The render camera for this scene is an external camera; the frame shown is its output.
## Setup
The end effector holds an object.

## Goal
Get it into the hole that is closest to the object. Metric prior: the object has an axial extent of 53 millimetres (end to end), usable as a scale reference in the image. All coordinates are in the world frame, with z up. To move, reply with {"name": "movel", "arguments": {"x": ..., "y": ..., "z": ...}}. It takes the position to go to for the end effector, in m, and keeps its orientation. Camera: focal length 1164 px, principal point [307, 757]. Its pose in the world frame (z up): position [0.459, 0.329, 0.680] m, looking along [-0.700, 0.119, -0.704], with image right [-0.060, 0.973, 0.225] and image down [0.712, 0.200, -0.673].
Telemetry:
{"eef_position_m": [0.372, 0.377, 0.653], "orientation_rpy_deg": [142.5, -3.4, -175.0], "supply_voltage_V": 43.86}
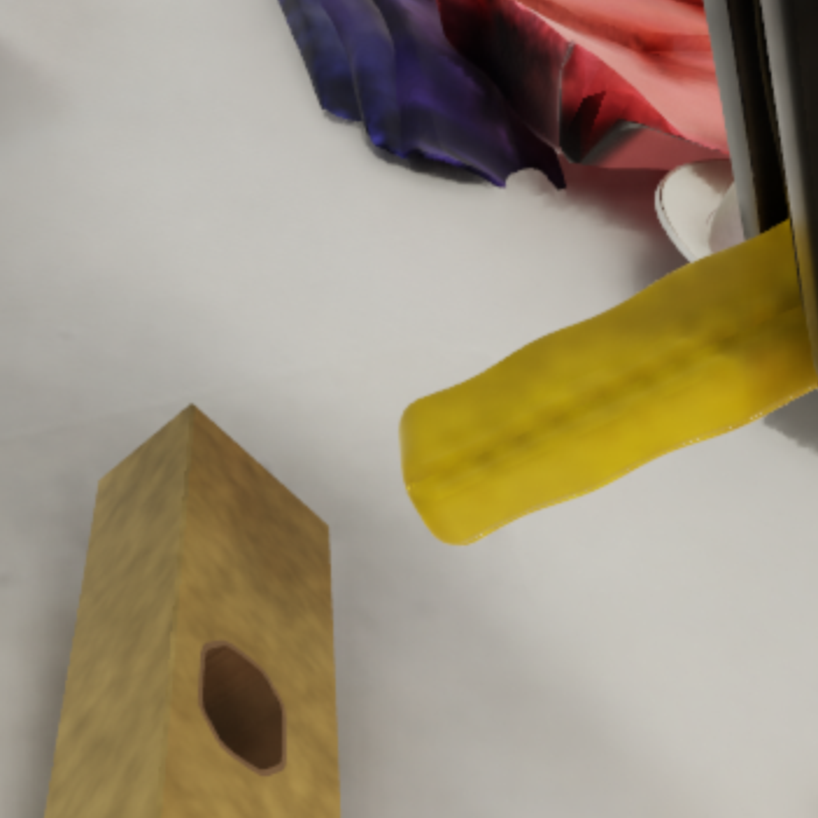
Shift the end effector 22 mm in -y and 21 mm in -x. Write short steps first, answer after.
Now at [0.372, 0.377, 0.653]
Move by [-0.021, -0.022, 0.000]
x: 0.372 - 0.021 = 0.351
y: 0.377 - 0.022 = 0.355
z: 0.653 + 0.000 = 0.653
=> {"name": "movel", "arguments": {"x": 0.351, "y": 0.355, "z": 0.653}}

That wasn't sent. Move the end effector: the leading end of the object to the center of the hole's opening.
{"name": "movel", "arguments": {"x": 0.371, "y": 0.368, "z": 0.623}}
